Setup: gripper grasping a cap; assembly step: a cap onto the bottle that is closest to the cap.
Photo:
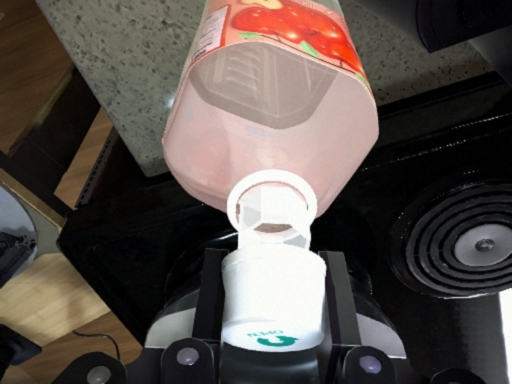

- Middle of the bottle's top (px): [273, 247]
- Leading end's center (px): [273, 266]
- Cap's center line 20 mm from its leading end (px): [273, 332]
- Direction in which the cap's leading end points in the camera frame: [0.03, -0.83, 0.55]
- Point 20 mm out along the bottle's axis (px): [274, 294]
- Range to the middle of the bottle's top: 16.3 cm
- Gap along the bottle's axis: 1.39 cm
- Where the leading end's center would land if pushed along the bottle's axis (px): [272, 235]
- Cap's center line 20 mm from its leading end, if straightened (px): [274, 321]
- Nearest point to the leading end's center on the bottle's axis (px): [274, 279]

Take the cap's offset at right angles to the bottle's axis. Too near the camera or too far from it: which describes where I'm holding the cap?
Too near the camera.

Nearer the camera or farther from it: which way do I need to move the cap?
Farther from it.

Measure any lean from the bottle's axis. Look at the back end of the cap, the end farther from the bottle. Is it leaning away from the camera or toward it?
Away

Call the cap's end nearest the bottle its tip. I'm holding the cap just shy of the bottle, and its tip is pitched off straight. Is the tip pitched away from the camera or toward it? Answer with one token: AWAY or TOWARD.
TOWARD

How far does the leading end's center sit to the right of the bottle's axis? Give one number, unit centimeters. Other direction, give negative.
-0.01
